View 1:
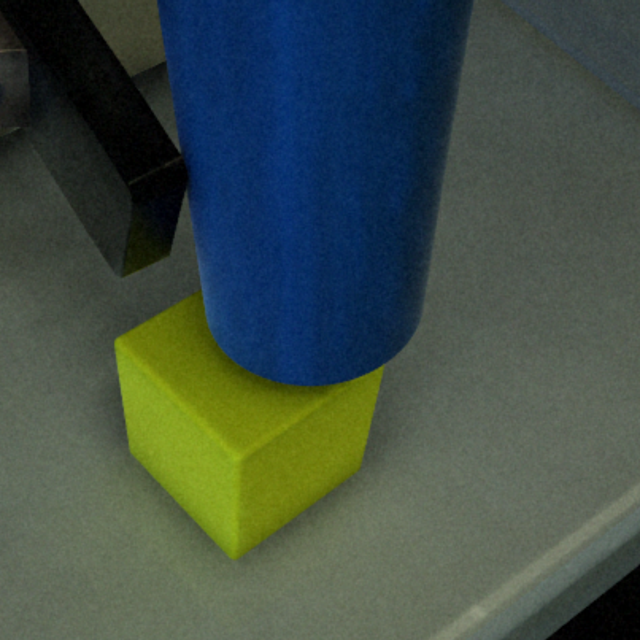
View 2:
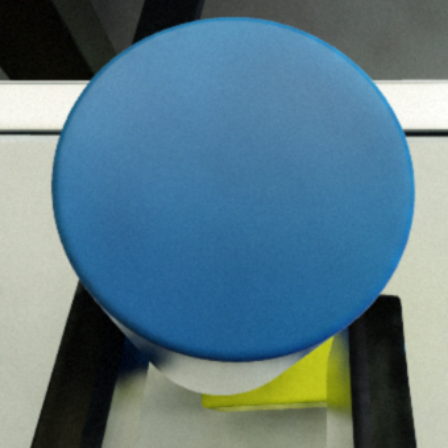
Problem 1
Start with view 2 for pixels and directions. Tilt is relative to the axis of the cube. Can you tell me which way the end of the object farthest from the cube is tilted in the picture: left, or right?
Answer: Right

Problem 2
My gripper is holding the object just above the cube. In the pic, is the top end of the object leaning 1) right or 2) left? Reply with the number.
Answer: 1

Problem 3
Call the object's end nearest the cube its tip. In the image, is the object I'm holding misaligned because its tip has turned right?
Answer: No

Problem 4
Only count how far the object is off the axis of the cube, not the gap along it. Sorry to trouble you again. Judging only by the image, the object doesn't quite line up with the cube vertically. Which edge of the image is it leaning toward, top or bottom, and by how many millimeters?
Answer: Top, 2 mm

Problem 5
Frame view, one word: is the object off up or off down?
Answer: up

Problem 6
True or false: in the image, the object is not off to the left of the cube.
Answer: False
